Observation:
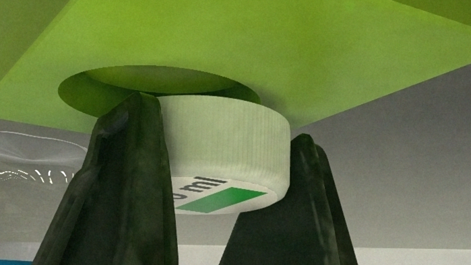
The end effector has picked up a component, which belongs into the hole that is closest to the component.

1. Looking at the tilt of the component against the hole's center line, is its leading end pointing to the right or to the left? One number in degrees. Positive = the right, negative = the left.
-1
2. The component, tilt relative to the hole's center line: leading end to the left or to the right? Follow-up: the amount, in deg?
Left, 1°
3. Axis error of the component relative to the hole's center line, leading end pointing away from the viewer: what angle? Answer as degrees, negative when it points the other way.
3
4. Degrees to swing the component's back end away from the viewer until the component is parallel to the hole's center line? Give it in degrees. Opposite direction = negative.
3
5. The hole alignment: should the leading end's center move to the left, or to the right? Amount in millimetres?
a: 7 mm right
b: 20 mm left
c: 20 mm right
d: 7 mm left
d
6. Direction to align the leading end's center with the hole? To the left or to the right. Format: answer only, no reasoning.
Left
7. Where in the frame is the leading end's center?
[196, 128]
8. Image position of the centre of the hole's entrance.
[160, 101]
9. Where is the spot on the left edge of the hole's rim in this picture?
[58, 95]
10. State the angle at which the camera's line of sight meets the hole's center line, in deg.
72°
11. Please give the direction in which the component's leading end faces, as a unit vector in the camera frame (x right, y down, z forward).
[0.01, -0.94, 0.33]
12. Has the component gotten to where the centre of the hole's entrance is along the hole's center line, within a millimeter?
No
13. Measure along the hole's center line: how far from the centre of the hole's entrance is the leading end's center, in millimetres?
5 mm
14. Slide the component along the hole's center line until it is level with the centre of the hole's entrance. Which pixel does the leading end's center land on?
[197, 102]
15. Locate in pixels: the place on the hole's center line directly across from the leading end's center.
[158, 126]
